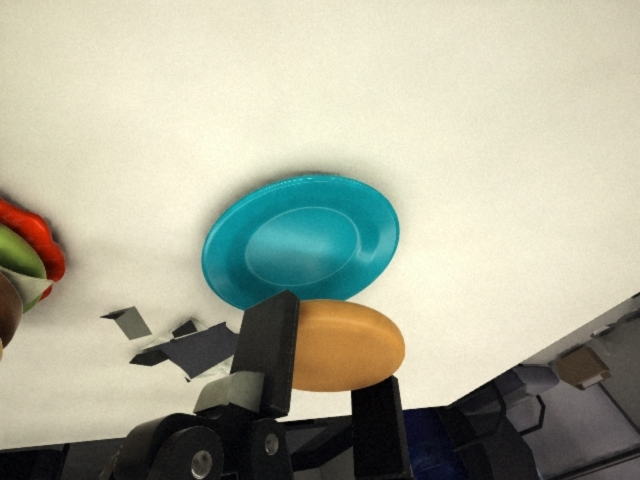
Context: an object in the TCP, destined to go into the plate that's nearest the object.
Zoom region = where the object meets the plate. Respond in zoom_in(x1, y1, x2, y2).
zoom_in(110, 130, 420, 440)
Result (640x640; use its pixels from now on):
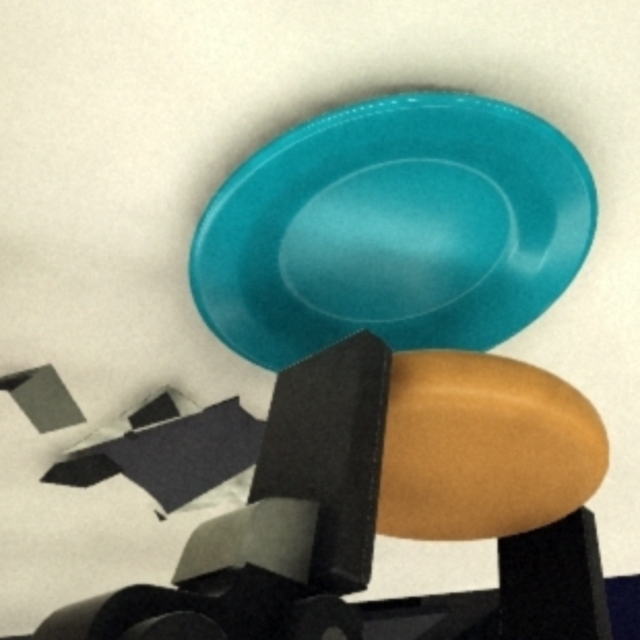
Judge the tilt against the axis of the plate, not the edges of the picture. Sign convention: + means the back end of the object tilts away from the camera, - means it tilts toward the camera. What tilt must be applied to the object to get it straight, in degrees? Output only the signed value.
+3.6
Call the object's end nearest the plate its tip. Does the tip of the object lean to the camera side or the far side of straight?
It leans to the far side, by 3.6°.
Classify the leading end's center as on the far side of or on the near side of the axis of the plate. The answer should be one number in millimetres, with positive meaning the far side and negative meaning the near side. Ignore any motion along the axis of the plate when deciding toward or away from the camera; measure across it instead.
3.8
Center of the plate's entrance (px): [404, 269]
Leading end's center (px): [441, 435]
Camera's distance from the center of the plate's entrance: 16.3 cm
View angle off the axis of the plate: 50.1°
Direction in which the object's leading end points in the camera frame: [0.02, -0.70, 0.72]
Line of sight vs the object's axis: 61.7°
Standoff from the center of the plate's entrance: 42.5 mm
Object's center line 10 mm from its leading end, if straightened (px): [454, 481]
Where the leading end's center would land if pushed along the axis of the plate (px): [400, 280]
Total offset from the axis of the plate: 4.2 mm
